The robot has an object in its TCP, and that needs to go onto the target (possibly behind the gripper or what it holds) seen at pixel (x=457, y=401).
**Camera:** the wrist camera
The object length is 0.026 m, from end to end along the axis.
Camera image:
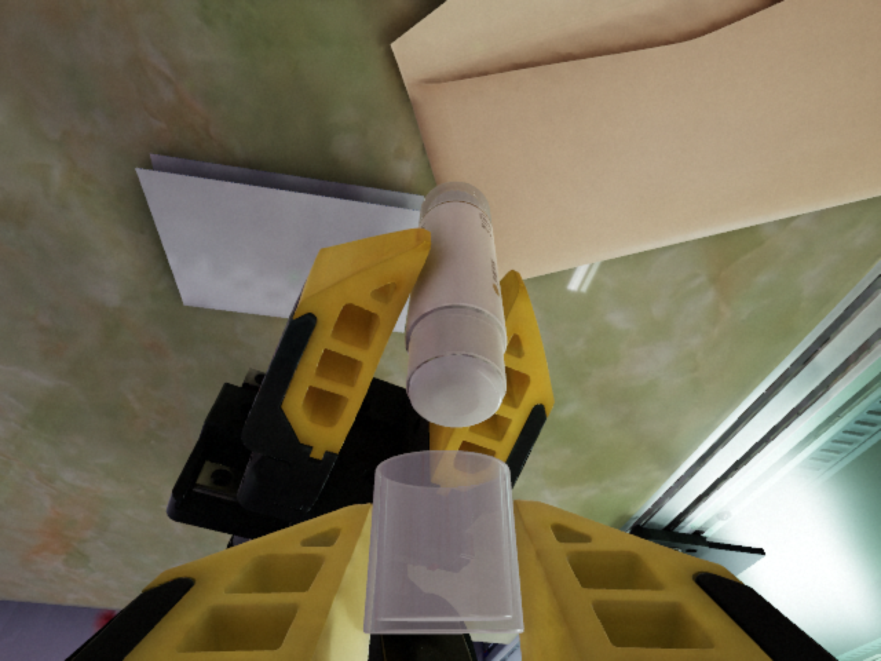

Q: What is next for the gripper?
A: Tilt the object's back end 18° towards the camera, pivoting on its leading end. Shift the object 0.0032 m right. Then guide it straight on.
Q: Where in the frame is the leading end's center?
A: x=442, y=470
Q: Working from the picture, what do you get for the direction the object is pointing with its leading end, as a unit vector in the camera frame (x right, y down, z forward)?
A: [0.00, -0.84, 0.54]
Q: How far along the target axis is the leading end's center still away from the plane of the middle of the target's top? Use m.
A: 0.0169 m
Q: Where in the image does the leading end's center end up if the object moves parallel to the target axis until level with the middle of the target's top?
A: x=442, y=403
